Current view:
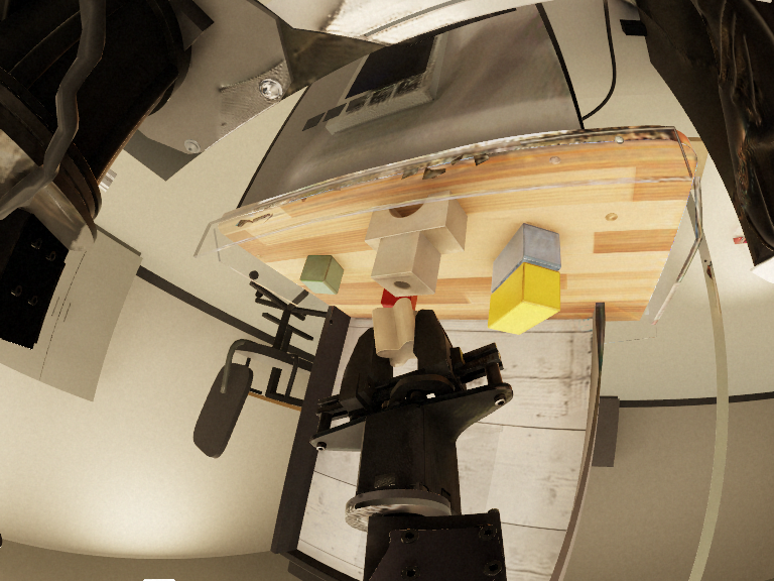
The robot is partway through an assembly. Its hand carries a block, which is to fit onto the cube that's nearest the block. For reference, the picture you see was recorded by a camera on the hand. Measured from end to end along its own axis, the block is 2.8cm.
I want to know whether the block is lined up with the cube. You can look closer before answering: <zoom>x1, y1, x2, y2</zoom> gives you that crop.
<zoom>350, 240, 500, 390</zoom>
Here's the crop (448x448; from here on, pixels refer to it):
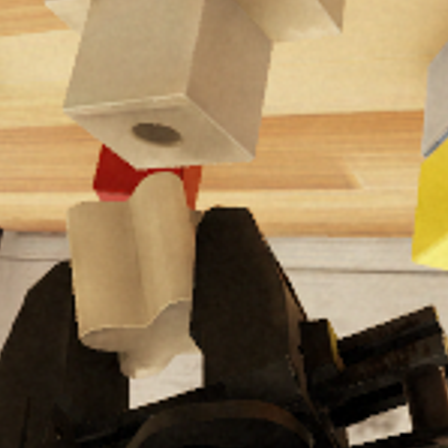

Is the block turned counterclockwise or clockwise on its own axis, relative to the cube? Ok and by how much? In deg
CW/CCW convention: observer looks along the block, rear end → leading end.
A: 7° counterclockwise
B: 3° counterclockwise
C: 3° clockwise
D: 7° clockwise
D

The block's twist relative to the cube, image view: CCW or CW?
CW

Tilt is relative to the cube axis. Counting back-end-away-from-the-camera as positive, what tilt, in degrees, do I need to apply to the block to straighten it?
17 degrees

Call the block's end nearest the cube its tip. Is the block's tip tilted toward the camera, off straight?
No.

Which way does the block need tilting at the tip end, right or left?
Right

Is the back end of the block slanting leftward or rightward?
It slants rightward.
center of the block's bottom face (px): (141, 217)
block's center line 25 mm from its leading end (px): (160, 328)
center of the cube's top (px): (158, 137)
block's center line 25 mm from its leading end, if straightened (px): (116, 338)
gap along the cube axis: 17.7 mm

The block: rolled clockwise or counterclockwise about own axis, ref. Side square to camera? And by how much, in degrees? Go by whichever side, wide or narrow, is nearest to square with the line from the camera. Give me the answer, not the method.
counterclockwise, 21°
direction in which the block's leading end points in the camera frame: [-0.12, -0.78, 0.62]
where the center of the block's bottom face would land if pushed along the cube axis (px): (158, 137)

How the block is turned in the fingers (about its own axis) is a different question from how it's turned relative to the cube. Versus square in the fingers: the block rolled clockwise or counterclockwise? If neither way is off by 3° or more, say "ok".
ok
